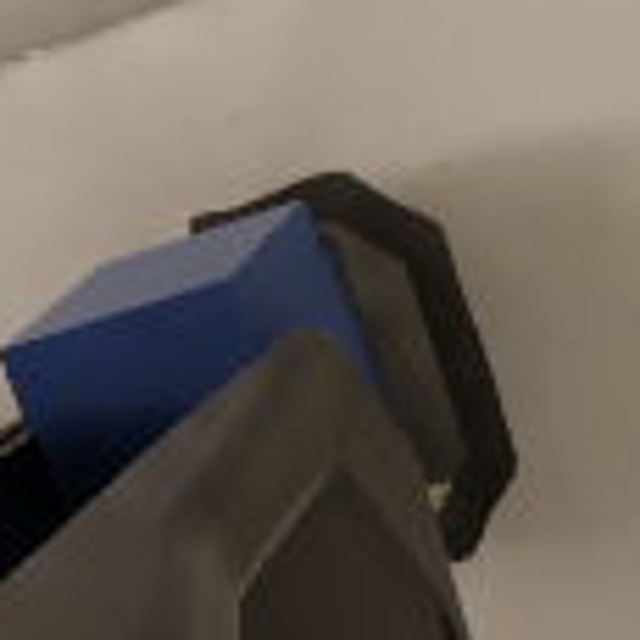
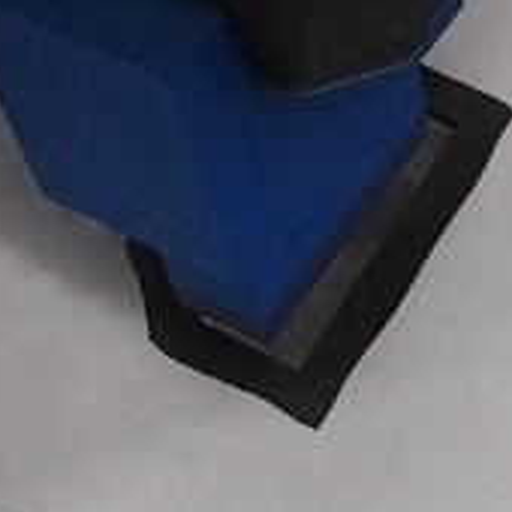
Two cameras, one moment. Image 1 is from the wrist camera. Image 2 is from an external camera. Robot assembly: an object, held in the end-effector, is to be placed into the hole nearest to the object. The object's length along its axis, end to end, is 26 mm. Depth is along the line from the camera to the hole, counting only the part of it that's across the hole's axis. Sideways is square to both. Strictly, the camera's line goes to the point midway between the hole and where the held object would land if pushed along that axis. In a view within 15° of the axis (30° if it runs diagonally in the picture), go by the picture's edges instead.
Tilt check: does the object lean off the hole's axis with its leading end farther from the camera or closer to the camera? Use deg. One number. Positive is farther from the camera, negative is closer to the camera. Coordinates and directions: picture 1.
+7.0
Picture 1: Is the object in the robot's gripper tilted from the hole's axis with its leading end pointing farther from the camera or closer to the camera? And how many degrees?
farther, 7.0°
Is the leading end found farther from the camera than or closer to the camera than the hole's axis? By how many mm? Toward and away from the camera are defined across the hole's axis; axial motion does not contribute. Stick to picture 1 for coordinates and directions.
farther, 0.2 mm
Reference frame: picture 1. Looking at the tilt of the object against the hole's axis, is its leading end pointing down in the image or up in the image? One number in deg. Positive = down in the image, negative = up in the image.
-8.3
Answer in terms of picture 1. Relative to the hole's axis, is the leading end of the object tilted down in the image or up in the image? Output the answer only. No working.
up
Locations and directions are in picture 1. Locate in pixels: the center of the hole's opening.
x=360, y=376
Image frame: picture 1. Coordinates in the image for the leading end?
x=309, y=361
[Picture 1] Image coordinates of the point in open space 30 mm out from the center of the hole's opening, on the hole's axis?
x=121, y=526
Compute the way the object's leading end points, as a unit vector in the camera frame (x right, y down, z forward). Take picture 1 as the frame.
[0.24, -0.11, 0.97]
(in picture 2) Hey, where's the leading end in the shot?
x=292, y=208
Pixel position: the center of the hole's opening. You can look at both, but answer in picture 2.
x=307, y=206
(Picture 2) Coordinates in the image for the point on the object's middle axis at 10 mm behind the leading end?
x=262, y=98
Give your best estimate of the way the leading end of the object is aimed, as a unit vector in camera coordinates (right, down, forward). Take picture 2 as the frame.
[-0.02, 0.51, 0.86]
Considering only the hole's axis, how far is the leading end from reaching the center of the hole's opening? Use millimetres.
4.3 mm
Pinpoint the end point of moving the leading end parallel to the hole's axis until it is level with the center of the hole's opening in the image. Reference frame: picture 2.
x=299, y=240
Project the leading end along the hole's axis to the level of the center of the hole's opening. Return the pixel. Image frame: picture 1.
x=338, y=345
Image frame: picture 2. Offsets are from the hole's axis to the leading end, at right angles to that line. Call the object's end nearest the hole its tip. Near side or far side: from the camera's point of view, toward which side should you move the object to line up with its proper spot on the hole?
Far side
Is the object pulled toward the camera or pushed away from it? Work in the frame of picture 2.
pulled
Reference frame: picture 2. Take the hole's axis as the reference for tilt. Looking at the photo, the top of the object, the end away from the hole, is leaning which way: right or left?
left
